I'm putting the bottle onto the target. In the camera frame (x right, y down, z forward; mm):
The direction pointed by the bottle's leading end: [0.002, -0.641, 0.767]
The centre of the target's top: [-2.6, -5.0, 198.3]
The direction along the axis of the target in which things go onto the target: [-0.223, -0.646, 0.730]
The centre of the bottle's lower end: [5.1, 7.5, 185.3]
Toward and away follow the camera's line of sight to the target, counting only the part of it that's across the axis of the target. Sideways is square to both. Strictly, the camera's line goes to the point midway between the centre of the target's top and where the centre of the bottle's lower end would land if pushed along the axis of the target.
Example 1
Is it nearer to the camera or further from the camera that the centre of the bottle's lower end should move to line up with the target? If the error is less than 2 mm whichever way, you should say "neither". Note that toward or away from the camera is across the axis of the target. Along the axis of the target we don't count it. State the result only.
neither
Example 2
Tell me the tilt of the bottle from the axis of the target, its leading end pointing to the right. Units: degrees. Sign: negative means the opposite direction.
12
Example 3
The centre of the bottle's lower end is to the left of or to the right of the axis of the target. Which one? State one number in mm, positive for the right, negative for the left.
3.2
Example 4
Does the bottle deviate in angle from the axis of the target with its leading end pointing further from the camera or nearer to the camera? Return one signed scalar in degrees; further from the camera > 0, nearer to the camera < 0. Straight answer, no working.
5
